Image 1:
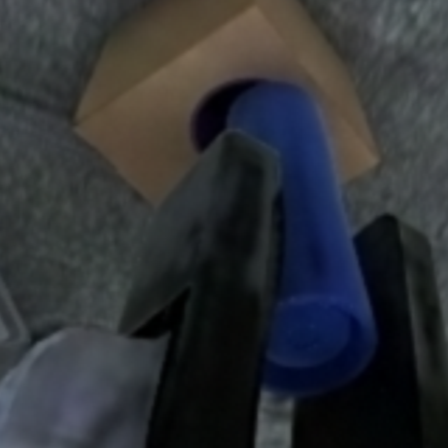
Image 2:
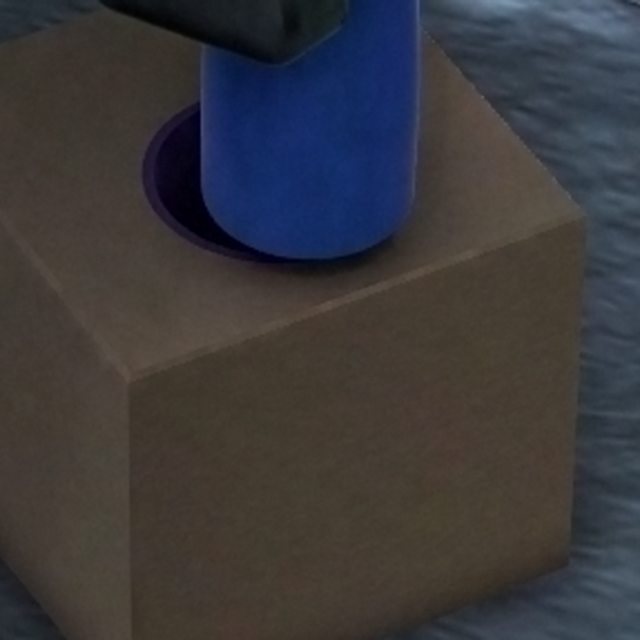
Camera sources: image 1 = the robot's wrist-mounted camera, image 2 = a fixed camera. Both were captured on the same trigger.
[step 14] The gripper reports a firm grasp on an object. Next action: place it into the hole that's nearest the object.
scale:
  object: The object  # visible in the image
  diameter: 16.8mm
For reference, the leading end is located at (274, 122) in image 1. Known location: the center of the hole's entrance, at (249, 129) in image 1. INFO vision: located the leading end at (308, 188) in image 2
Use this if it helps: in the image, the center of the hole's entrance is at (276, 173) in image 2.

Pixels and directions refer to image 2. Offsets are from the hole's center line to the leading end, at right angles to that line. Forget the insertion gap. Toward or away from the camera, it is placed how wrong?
Too much toward the camera
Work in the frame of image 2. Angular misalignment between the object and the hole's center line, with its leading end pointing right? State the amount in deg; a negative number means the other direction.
0
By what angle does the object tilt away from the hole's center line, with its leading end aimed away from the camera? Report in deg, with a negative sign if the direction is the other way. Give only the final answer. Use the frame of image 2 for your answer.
+1
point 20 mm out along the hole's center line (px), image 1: (252, 204)
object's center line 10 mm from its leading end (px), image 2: (310, 91)
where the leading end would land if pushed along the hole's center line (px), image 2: (307, 212)
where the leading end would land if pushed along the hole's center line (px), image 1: (273, 114)
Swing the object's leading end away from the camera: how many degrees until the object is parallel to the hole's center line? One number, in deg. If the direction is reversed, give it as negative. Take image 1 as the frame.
0
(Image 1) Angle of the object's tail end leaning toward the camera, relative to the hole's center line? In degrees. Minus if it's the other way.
0
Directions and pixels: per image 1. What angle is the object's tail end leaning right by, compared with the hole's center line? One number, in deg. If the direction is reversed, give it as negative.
+1
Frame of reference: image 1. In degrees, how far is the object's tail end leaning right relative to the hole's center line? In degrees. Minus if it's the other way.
+1
